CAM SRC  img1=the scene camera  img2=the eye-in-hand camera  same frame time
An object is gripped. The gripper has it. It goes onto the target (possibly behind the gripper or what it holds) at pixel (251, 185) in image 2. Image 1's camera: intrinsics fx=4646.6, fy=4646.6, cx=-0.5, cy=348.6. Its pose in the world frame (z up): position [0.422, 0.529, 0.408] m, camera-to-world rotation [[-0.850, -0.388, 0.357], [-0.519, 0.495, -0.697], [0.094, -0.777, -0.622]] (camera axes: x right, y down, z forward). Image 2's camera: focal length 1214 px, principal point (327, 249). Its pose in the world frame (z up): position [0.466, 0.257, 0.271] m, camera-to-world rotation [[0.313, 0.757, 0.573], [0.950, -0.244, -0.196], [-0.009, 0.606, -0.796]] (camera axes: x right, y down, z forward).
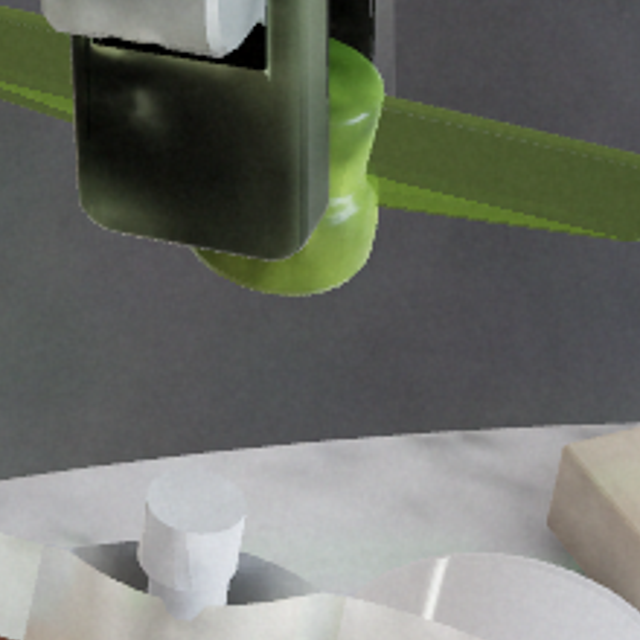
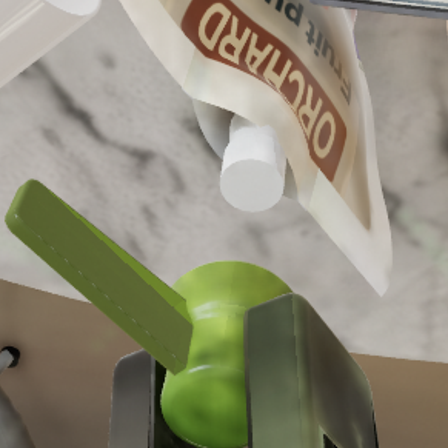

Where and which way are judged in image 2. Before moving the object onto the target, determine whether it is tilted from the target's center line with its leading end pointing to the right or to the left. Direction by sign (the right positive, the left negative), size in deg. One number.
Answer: 1
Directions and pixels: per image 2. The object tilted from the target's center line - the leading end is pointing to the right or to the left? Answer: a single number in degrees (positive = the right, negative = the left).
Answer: 1
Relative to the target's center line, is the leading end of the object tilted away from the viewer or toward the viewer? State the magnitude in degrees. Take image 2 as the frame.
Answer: away, 5 degrees
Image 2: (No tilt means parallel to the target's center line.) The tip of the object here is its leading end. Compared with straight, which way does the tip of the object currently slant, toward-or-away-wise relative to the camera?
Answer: Away from the camera
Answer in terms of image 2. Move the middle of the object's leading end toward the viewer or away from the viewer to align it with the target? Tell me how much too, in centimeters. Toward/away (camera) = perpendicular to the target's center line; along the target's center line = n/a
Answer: away, 0.39 cm
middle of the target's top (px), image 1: (196, 500)
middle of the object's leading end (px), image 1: (269, 245)
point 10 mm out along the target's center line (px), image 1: (209, 421)
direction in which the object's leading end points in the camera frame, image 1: [-0.16, 0.74, 0.66]
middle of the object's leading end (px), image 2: (234, 309)
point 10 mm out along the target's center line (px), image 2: (247, 224)
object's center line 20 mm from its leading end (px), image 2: (219, 410)
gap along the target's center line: 3.38 cm
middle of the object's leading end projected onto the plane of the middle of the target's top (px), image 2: (250, 164)
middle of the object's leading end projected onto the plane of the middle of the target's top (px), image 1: (224, 522)
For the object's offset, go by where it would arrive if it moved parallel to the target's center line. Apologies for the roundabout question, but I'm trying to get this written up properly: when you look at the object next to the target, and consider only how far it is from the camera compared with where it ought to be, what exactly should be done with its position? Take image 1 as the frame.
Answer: Move it farther from the camera
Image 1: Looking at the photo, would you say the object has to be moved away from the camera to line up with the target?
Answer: Yes
